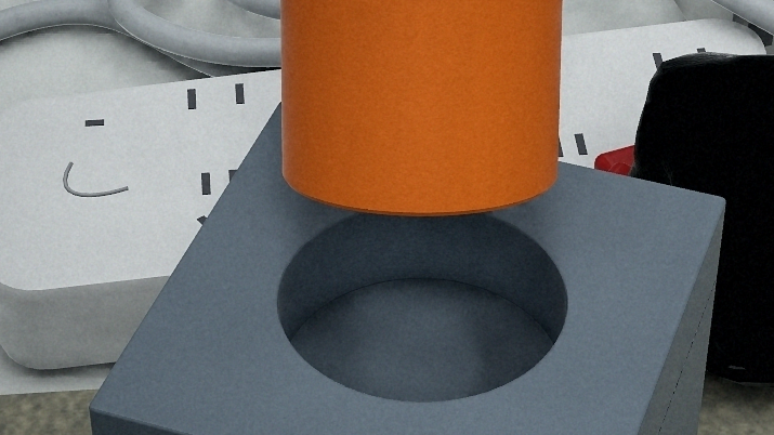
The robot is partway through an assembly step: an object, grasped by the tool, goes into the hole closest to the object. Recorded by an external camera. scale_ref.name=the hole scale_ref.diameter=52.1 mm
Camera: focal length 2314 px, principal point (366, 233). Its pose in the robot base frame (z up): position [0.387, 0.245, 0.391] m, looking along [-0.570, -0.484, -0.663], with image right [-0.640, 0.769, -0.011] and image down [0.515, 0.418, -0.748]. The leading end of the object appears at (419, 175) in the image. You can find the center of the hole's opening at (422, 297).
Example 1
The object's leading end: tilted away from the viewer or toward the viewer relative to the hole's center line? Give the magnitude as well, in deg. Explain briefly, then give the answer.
If it were straight, the object would be seen about 50° from end-on
It's seen about 73° from end-on
Its rear end leans 73 - 50 = 23° away from the viewer, so its leading end points toward the viewer
Final answer: 23° toward

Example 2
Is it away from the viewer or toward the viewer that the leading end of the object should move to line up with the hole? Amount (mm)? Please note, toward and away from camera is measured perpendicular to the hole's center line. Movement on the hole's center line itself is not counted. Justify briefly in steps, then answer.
Leading end at (419, 175), hole at (422, 297)
Gap along the axis ≈ 25.1 mm
Pushed straight in, it lands at (419, 279)
Its miss has a component of 17.6 px away from the viewer
Scale that way ≈ 3.73 px/mm
Offset = 17.6 / 3.73 = 4.7 mm
Final answer: 4.7 mm toward

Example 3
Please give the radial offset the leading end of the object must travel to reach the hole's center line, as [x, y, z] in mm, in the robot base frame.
[3.3, 3.4, 0.0]

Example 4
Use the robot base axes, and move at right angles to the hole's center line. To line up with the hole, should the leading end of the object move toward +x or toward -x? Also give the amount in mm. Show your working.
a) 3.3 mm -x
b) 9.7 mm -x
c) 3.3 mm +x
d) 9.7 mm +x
Move to the right ≈ 0.6 mm, along [-0.62, 0.78, 0.00]
Move away from the viewer ≈ -4.7 mm, along [-0.78, -0.62, 0.00]
x: 0.6 × -0.62 + -4.7 × -0.78 = 3.3 mm
Final answer: c

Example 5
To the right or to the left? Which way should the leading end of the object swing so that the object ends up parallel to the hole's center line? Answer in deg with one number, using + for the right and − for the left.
0

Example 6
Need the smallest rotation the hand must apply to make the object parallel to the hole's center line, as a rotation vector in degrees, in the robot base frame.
[-14, 18, 0]

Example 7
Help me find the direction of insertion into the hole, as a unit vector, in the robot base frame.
[0.00, 0.00, -1.00]

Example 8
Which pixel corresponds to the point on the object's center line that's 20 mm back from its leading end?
(420, 64)

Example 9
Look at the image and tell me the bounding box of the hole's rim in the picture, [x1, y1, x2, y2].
[278, 203, 566, 400]

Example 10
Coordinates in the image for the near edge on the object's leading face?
(419, 217)

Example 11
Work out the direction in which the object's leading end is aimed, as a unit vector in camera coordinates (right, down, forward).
[0.00, 0.95, 0.31]

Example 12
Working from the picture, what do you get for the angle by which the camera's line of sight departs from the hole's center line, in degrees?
47

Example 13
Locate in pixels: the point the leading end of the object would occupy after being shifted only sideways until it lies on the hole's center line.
(423, 192)

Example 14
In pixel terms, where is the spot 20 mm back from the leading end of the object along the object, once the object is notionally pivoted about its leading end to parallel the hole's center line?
(420, 85)
